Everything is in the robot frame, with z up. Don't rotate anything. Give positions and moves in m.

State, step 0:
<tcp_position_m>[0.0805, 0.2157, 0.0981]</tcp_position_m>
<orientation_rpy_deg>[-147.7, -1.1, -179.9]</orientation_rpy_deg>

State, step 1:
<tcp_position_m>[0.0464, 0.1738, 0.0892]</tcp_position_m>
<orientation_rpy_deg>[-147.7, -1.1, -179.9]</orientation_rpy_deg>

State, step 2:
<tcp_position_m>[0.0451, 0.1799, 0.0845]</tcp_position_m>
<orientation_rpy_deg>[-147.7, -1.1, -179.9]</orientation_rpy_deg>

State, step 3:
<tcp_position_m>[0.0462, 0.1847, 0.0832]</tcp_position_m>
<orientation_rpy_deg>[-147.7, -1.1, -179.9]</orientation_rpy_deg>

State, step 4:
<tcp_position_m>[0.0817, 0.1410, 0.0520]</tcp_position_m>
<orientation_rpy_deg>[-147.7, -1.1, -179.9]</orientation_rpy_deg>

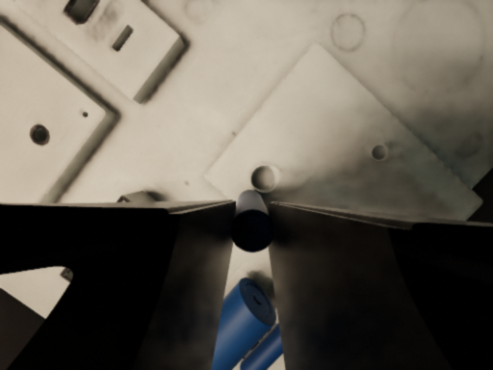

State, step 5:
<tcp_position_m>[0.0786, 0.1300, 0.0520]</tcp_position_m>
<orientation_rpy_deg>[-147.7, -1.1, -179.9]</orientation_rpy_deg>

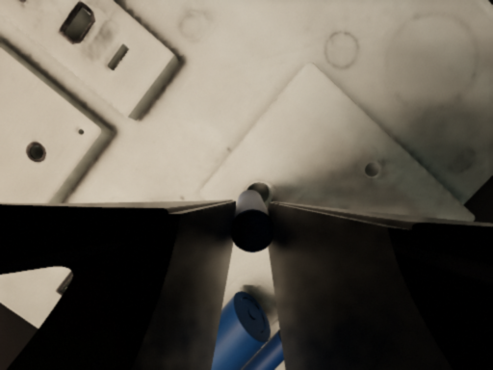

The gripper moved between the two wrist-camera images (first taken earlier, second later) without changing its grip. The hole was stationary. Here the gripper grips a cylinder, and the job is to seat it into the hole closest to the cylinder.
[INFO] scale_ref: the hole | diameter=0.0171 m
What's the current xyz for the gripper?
[0.0786, 0.1300, 0.0520]
